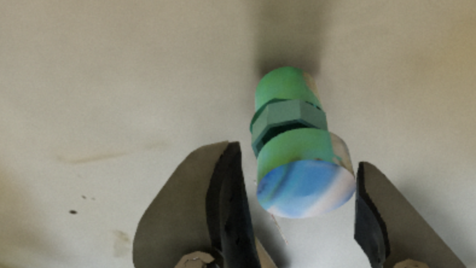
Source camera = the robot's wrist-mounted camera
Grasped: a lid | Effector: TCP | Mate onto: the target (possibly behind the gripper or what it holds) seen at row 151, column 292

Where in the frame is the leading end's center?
(302, 161)
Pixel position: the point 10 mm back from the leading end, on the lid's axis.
(303, 185)
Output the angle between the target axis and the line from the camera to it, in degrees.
44
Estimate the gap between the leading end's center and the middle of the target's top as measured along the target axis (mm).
5
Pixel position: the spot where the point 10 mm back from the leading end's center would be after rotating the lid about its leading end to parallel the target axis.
(303, 184)
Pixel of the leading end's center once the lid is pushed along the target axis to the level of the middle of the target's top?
(301, 150)
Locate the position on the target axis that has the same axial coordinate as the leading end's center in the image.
(292, 162)
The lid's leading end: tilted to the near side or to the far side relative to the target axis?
Near side
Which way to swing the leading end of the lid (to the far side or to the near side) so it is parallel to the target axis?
Far side
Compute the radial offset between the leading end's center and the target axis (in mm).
3
